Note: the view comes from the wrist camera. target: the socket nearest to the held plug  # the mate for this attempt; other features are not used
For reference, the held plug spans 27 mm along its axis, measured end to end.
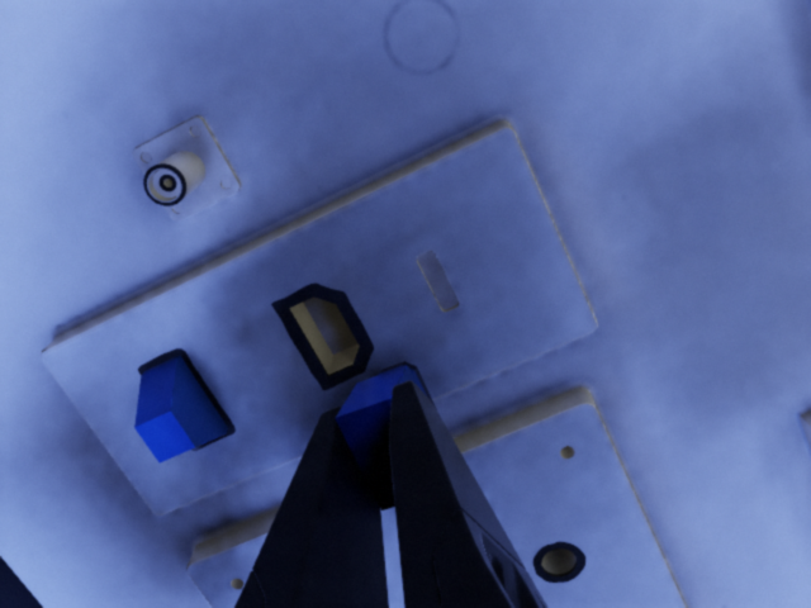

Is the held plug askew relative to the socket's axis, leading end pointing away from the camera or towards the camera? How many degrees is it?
away, 1.5°
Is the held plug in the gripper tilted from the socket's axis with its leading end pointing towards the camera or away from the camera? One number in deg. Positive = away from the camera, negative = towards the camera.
1.5
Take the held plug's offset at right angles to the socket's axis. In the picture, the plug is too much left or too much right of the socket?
Too much right
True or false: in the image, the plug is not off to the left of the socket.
True
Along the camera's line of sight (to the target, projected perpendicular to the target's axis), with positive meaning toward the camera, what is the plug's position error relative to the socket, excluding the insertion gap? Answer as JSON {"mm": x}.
{"mm": -10.1}
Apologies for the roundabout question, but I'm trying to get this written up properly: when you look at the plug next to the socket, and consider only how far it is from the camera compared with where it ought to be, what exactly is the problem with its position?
It's too far from the camera
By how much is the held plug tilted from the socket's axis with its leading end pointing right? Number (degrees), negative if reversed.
11.1
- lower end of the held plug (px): (412, 396)
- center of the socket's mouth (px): (327, 335)
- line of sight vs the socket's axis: 24.5°
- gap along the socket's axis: 4.4 mm
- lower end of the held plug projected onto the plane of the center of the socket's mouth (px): (412, 387)
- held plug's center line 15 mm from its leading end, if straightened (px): (412, 432)
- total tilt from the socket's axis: 11.2°
